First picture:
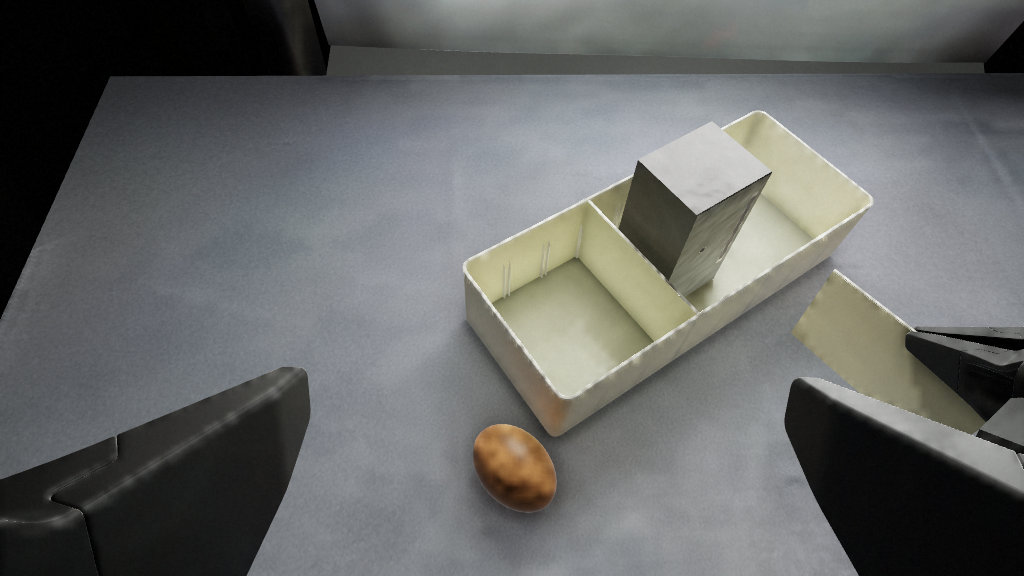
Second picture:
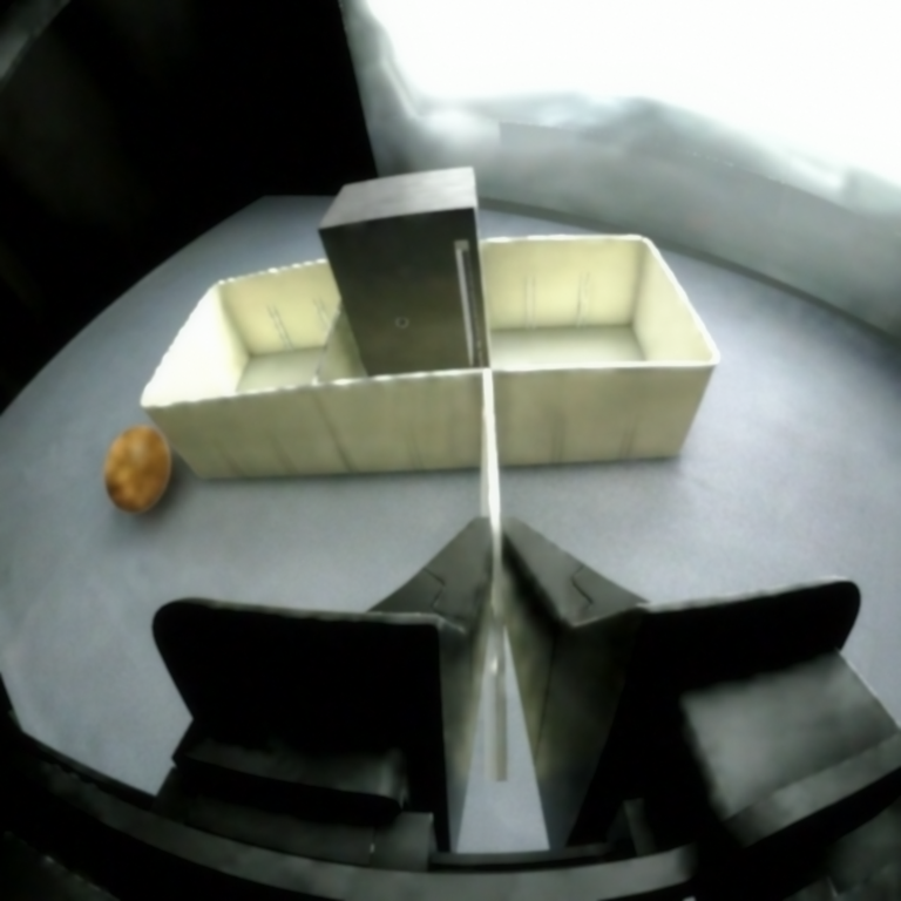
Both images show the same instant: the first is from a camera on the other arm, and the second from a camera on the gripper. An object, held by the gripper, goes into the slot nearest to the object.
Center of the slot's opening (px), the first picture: (735, 229)
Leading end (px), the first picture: (811, 302)
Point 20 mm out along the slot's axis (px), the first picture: (757, 249)
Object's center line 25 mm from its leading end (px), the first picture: (843, 328)
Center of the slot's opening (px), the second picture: (470, 315)
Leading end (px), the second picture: (485, 442)
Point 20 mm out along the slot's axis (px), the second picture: (471, 343)
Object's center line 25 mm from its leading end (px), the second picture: (487, 498)
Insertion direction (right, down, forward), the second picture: [0.02, -0.80, 0.60]
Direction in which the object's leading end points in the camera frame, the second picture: [0.02, -0.75, 0.67]
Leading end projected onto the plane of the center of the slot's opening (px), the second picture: (480, 327)
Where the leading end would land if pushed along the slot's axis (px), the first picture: (736, 233)
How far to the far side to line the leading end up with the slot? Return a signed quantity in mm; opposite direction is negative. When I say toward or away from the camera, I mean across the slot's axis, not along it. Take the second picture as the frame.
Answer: -7
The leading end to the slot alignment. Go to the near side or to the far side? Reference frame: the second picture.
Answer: Near side
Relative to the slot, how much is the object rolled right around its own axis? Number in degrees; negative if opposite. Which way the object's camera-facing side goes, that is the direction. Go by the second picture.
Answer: +5
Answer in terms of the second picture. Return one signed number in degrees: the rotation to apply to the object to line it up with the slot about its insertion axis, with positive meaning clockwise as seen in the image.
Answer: -5
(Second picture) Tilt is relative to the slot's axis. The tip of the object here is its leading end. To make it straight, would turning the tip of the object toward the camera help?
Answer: Yes
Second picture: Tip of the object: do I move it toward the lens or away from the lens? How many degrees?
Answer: Toward the lens, 5°
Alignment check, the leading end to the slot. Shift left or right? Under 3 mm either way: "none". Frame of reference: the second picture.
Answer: Left
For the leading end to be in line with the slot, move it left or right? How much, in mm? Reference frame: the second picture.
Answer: 4 mm left
